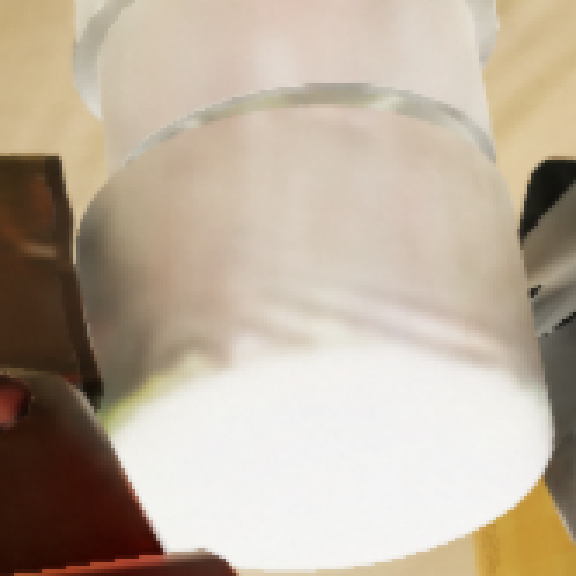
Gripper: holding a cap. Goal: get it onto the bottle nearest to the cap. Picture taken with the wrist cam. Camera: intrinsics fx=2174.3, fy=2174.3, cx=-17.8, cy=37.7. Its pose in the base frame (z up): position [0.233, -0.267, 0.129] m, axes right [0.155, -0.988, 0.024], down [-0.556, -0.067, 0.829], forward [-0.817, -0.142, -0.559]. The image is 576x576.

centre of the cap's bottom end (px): (292, 237)
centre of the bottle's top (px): (301, 190)
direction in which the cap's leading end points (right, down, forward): [-0.02, -0.77, 0.63]
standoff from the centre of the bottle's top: 3.7 mm
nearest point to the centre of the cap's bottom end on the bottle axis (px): (306, 233)
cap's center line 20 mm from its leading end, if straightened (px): (321, 488)
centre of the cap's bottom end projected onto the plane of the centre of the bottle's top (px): (287, 194)

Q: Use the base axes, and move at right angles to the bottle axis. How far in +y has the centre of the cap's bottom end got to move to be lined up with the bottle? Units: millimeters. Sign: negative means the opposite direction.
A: -0.9

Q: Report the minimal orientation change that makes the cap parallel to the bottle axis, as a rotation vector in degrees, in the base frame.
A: [1, -5, 0]

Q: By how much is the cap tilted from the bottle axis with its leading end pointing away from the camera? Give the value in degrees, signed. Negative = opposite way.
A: 5.2

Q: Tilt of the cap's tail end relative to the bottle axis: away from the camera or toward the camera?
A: toward

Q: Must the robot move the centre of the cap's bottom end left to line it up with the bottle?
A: no

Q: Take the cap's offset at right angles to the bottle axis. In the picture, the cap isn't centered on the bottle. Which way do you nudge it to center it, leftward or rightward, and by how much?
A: Rightward, 1.1 mm

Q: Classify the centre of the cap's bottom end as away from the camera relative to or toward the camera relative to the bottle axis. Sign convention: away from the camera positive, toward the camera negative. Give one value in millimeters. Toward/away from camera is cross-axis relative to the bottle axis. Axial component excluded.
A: 0.4

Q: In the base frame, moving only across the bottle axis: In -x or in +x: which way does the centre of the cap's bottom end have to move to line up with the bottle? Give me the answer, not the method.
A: +x

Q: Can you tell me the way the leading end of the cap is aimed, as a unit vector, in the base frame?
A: [-0.09, -0.02, -1.00]

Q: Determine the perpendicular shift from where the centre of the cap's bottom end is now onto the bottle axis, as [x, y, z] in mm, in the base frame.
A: [0.8, -0.9, 0.0]
